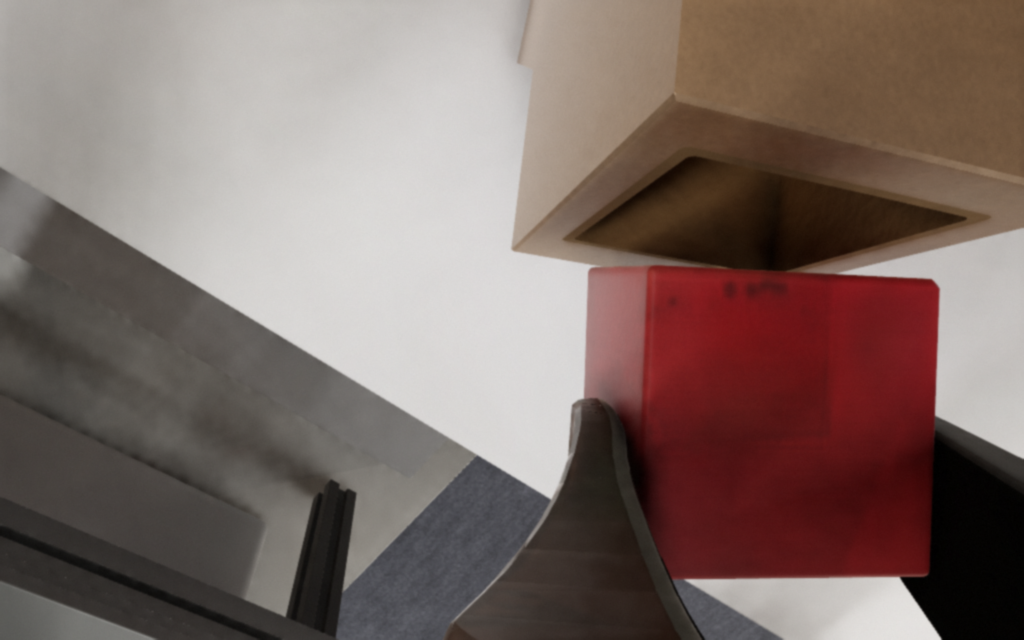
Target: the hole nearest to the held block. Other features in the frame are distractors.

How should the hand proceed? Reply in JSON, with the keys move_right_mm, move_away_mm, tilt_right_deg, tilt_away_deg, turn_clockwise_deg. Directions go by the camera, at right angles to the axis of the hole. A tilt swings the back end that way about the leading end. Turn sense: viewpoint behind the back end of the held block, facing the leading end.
{"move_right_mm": 0.4, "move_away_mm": 2.4, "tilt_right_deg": -1, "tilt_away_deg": -13, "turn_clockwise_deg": 9}
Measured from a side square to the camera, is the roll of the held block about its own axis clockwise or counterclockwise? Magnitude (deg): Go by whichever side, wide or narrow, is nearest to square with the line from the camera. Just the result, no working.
clockwise, 24°
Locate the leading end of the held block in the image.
x=735, y=269
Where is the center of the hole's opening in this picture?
x=740, y=230
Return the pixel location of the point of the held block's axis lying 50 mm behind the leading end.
x=723, y=516
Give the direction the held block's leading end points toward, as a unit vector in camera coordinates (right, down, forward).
[0.02, -1.00, -0.08]
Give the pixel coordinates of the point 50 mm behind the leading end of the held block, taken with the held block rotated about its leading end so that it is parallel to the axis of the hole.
x=717, y=531
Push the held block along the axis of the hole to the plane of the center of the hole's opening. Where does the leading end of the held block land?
x=738, y=227
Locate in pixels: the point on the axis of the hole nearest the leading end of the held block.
x=737, y=272
